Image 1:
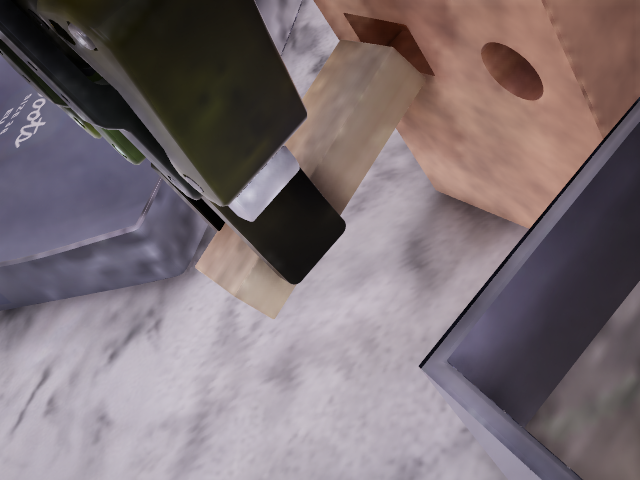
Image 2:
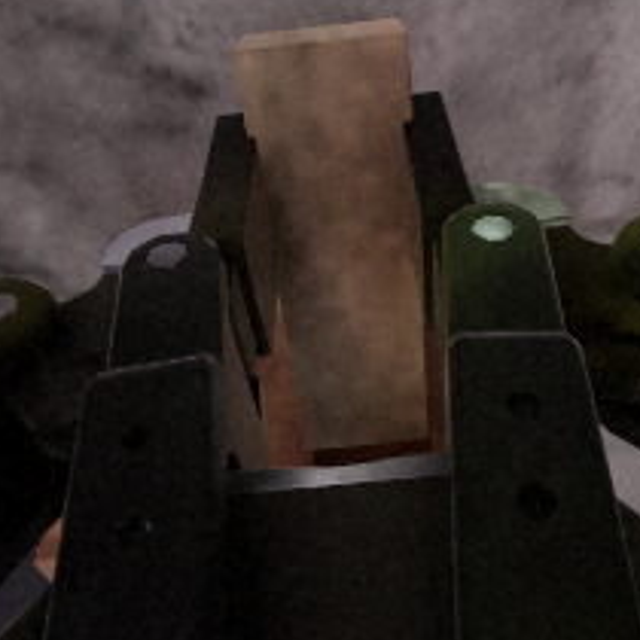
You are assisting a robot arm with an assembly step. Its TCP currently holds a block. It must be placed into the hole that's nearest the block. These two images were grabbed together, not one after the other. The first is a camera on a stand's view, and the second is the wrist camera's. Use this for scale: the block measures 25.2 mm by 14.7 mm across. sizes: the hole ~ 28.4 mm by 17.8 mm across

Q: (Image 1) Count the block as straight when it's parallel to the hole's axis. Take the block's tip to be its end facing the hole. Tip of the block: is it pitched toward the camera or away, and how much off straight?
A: Toward, 5.9°

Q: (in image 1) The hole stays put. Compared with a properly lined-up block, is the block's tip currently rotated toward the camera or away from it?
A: The tip is rotated 5.9° toward the camera.

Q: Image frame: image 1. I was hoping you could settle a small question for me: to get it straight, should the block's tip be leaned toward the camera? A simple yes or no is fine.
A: No

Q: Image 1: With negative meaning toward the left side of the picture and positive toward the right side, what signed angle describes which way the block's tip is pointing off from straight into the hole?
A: -11.3°

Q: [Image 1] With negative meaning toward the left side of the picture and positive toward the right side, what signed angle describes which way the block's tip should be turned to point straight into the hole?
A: +11.3°

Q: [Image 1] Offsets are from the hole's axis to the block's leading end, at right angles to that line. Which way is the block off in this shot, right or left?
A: It's off to the right.

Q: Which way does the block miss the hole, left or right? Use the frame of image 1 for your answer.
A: right
